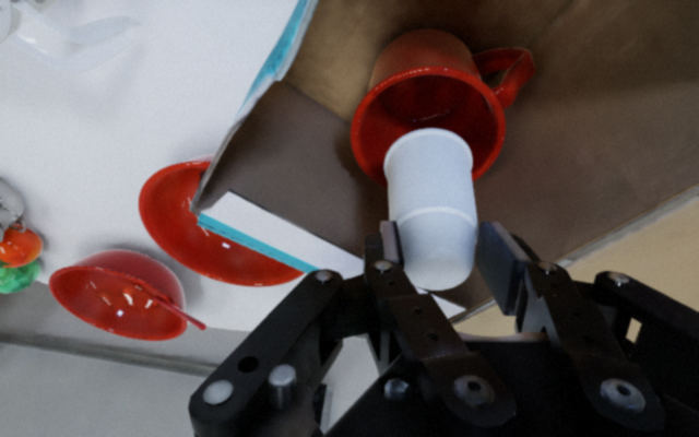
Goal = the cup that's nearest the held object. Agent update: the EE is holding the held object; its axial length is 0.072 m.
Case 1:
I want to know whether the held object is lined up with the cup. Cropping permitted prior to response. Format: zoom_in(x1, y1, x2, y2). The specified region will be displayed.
zoom_in(240, 0, 630, 390)
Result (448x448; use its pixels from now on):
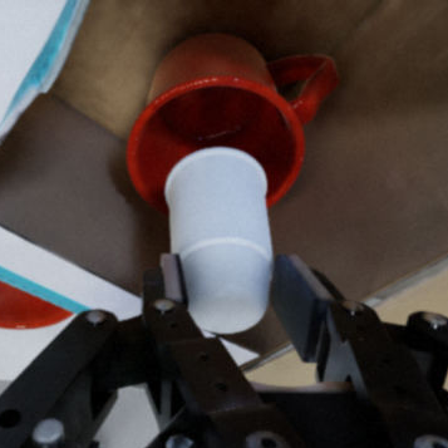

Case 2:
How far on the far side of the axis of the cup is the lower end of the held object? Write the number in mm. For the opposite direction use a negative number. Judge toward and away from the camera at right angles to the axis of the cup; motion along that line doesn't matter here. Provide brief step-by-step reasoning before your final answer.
Leading end at [214, 187], cup at [212, 162]
Gap along the axis ≈ 30.9 mm
Pushed straight in, it lands at [213, 150]
Its miss has a component of 12.0 px towards the camera
Scale that way ≈ 1.66 px/mm
Offset = 12.0 / 1.66 = 7.2 mm
So: -7.2

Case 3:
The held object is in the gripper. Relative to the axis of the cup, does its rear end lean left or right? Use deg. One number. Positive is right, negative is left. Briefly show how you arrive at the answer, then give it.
Leading end at [214, 187]
50 mm back along its center line: [221, 269]
If it were straight, that would be at [218, 267]
The difference has a component of 2.9 px right
At about 2.66 px/mm, that's 2.9 / 2.66 = 1.1 mm
Its rear end leans asin(1.1 / 50) = 1° that way, so its leading end points left
So: 1

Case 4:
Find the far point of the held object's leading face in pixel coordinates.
[216, 223]

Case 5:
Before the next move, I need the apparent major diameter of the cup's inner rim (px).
163 px

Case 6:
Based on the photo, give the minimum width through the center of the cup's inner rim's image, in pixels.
134 px

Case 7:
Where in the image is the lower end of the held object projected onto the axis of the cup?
[214, 199]
